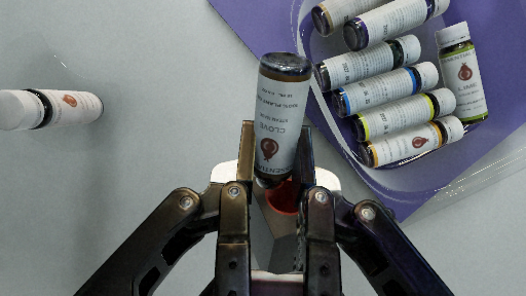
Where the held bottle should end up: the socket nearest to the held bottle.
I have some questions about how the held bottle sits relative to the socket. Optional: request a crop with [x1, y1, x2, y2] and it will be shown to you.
[120, 0, 380, 260]
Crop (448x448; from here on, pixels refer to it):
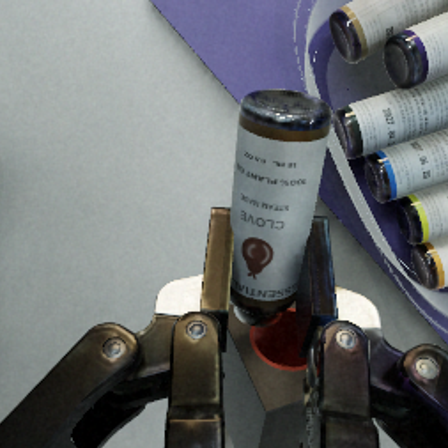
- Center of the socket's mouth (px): (288, 337)
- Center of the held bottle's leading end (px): (258, 310)
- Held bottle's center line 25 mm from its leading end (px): (266, 248)
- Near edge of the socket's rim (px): (283, 366)
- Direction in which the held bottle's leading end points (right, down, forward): [-0.09, 0.82, 0.57]
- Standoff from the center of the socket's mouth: 13.8 mm
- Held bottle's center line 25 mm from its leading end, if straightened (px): (266, 257)
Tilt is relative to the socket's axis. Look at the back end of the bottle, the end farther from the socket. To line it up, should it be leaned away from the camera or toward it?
Toward it
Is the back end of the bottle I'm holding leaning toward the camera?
No.
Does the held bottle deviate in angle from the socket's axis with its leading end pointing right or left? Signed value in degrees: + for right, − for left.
1
